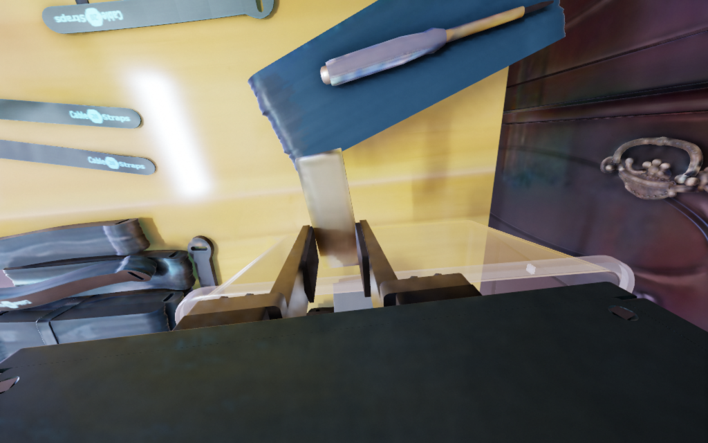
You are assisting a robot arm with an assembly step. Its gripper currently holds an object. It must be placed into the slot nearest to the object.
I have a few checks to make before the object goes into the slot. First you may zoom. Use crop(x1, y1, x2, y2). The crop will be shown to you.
crop(180, 90, 450, 360)
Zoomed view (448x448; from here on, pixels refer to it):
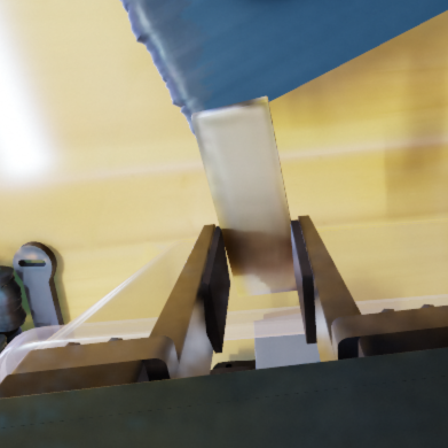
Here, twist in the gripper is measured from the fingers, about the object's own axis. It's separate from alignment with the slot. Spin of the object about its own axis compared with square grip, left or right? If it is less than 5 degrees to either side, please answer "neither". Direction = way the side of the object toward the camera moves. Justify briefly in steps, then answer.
Across its leading end, its midline runs from (239, 296) to (303, 287)
Square in the fingers, that would run from (239, 296) to (303, 287)
So it's rolled about 0°
Answer: neither
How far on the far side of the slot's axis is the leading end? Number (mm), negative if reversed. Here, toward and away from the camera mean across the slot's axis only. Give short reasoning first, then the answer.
Leading end at (271, 291), slot at (294, 371)
Gap along the axis ≈ 92.8 mm
Pushed straight in, it lands at (301, 374)
Its miss has a component of 5.7 px toward the camera
Scale that way ≈ 1.65 px/mm
Offset = 5.7 / 1.65 = 3.5 mm
Answer: -3.5
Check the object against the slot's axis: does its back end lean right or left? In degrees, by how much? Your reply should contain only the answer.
5 degrees right
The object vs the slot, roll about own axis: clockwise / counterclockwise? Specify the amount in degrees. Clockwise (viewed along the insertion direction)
0 degrees
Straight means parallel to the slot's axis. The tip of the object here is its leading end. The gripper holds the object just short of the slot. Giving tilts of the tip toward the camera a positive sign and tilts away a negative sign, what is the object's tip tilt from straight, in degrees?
+4°
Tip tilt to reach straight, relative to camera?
4° away from the camera.
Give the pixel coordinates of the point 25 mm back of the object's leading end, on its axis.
(262, 251)
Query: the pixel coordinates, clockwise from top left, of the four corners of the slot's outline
(267, 369), (320, 360), (322, 373), (268, 382)
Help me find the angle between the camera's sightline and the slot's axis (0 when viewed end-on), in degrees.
23
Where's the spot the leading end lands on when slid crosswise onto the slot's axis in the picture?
(261, 288)
